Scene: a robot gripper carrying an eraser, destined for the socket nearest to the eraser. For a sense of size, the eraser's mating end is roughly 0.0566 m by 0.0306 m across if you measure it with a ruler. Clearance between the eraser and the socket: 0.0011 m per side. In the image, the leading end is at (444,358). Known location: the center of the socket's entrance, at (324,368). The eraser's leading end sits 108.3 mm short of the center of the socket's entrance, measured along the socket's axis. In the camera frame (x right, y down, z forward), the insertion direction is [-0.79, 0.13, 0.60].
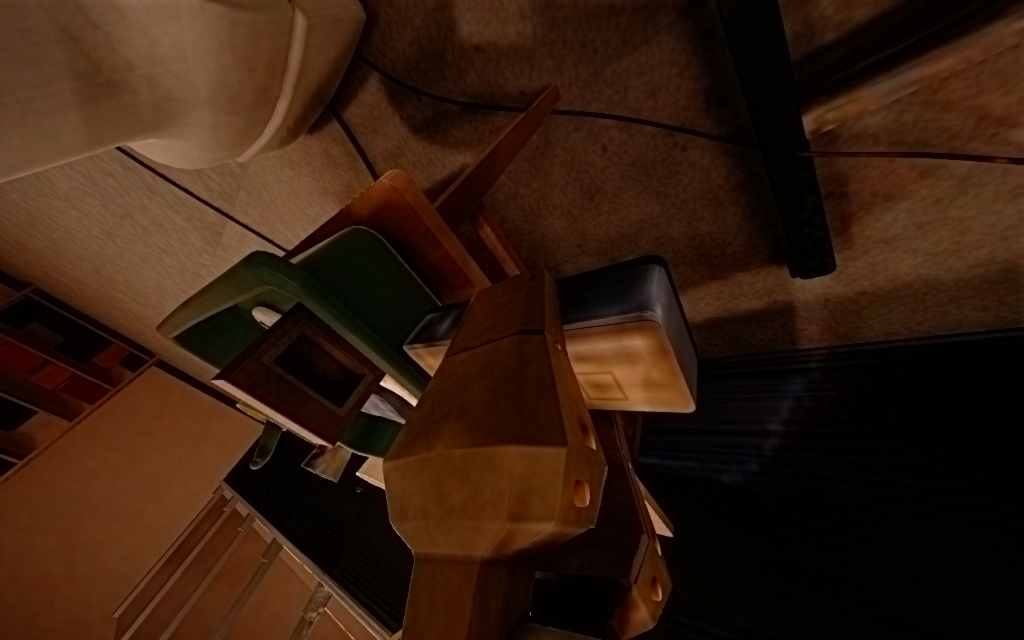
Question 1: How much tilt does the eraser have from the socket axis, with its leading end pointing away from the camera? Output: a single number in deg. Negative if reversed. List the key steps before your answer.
Leading end at (444,358)
50 mm back along its center line: (507,352)
If it were straight, that would be at (508,352)
The difference has a component of 1.3 px towards the camera
At about 1.21 px/mm, that's 1.3 / 1.21 = 1.1 mm
Its back end leans asin(1.1 / 50) = 1° that way, so its leading end points away from the camera
Answer: 1
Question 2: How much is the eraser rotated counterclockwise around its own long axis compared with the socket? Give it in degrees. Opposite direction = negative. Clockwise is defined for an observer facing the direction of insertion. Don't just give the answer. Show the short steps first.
Across its leading end, its midline runs from (432,378) to (456,339)
Matched to the socket, that would run from (432,378) to (456,339)
So it's rolled about 0°
Answer: 0
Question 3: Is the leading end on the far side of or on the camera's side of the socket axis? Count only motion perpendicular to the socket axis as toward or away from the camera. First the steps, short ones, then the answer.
Leading end at (444,358), socket at (324,368)
Gap along the axis ≈ 108.3 mm
Pushed straight in, it lands at (357,365)
Its miss has a component of 32.6 px away from the camera
Scale that way ≈ 1.32 px/mm
Offset = 32.6 / 1.32 = 24.7 mm
Answer: far side
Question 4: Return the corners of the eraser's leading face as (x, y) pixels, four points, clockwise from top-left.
(428,309), (480,365), (460,404), (399,348)
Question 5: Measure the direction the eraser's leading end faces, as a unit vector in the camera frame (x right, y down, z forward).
[-0.77, 0.13, 0.62]
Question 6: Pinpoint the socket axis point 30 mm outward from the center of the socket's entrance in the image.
(343,367)
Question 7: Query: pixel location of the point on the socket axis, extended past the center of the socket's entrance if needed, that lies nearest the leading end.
(410,361)
